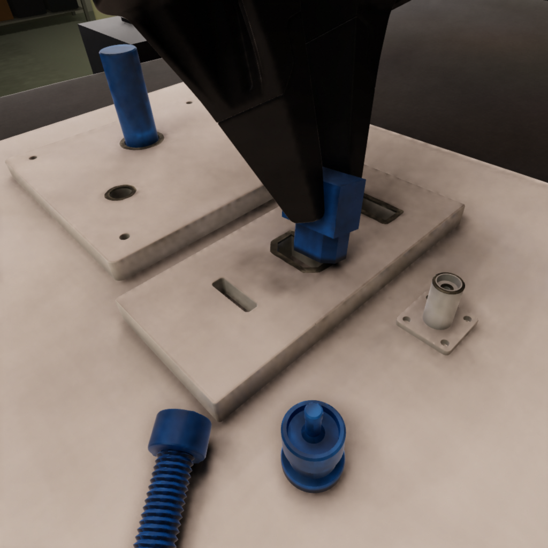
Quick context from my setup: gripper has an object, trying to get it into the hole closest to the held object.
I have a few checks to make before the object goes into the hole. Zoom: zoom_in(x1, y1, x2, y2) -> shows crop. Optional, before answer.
zoom_in(240, 160, 400, 320)
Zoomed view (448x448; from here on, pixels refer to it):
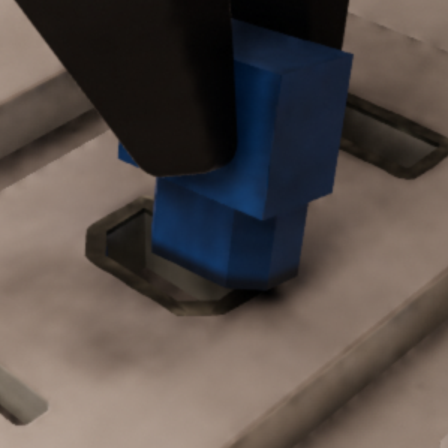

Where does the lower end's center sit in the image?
[213, 259]

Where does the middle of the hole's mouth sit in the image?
[170, 258]

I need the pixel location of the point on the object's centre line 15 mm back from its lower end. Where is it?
[227, 134]

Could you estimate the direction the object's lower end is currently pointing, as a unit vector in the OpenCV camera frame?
[-0.05, 0.87, 0.49]

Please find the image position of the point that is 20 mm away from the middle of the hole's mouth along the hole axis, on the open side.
[168, 112]

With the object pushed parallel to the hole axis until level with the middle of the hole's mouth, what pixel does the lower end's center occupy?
[212, 274]

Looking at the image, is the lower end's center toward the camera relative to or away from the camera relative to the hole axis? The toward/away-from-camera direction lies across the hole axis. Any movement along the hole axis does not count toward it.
toward

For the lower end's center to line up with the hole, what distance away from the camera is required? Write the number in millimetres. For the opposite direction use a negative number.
3.0

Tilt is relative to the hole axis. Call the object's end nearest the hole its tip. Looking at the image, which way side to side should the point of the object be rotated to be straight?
Right

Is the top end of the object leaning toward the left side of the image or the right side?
Right side

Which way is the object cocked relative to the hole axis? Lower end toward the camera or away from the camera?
toward

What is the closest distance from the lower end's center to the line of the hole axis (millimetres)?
5.8
